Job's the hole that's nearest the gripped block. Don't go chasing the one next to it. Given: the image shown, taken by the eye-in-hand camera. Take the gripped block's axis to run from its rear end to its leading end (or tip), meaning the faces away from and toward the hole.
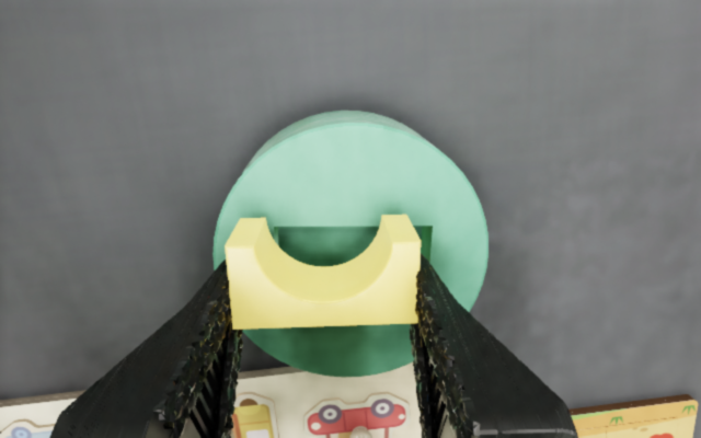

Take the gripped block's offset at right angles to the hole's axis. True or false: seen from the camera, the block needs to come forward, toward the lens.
False

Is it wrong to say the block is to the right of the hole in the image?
Yes

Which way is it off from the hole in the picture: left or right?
Left

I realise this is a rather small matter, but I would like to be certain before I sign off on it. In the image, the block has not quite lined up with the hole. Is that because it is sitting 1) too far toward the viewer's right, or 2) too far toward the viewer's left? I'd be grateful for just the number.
2
